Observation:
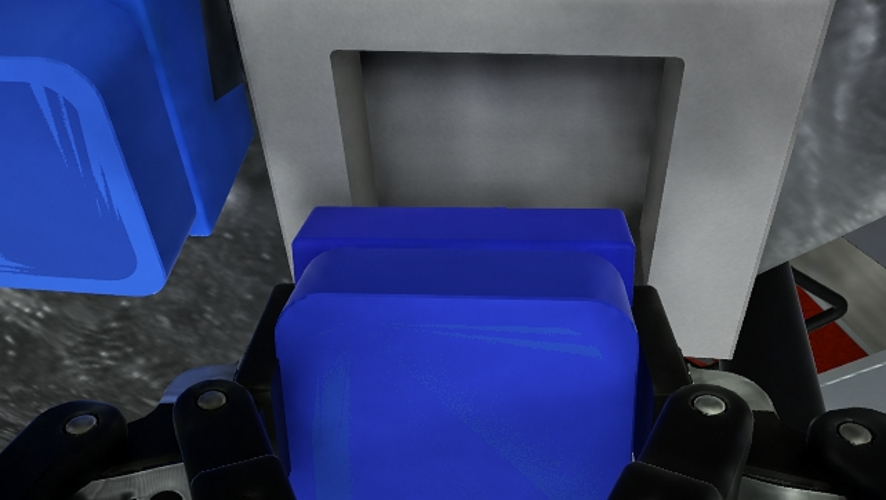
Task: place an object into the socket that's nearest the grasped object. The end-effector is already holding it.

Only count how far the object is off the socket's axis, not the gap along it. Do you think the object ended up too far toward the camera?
No

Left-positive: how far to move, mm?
-3.9 mm

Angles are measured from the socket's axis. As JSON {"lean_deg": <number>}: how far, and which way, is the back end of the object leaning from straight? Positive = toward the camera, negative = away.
{"lean_deg": 23}
